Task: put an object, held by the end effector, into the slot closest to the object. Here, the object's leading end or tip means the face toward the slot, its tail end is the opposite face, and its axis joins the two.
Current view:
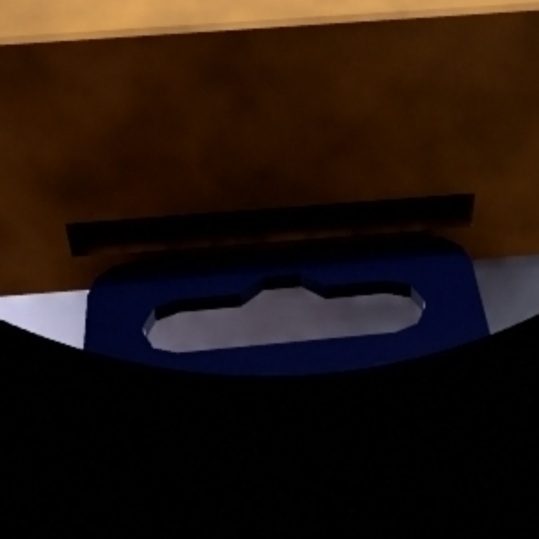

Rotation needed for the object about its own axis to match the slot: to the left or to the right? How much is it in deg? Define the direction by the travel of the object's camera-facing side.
1 degree right

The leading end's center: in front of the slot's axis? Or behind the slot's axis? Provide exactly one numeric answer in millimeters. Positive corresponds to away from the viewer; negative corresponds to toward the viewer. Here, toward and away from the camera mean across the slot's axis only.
3.5

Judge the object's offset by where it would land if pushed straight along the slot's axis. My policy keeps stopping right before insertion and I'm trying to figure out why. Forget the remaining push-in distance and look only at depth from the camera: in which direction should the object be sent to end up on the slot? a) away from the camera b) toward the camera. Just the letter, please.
b

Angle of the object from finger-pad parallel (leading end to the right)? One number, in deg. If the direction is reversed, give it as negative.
-1

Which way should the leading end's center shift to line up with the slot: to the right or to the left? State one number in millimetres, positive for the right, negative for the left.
-0.4

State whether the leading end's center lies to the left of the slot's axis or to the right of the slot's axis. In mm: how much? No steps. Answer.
0.4 mm right

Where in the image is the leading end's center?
(279, 254)

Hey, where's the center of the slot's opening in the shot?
(273, 225)

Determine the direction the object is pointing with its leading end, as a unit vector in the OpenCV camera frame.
[-0.11, -0.67, 0.73]

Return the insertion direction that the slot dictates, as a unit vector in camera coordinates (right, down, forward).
[-0.11, -0.68, 0.72]

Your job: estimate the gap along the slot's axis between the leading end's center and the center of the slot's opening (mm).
0.9
